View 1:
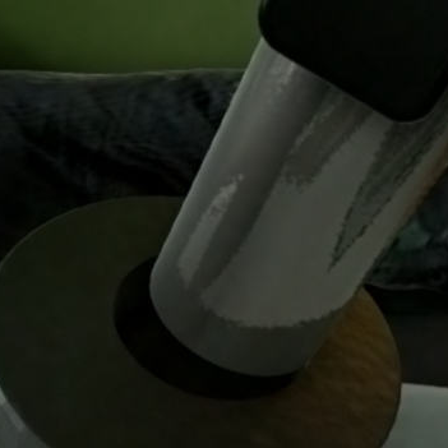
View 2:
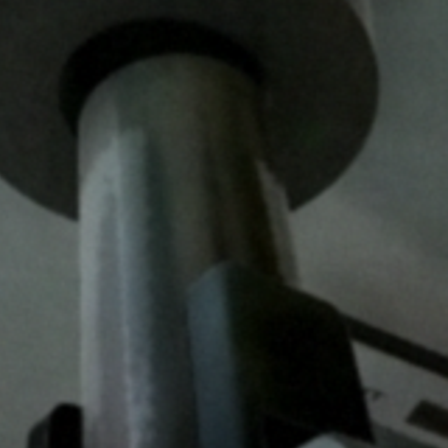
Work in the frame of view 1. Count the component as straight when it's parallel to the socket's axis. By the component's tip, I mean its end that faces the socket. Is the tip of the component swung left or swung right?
It's swung left.
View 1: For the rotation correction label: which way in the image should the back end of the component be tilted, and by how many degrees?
Left, 6°
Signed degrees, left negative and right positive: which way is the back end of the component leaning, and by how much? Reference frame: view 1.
+6°
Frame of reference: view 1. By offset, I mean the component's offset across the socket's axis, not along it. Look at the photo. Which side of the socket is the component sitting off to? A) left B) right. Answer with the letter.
B
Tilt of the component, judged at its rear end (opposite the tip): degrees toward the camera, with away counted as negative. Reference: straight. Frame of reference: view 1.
-4°
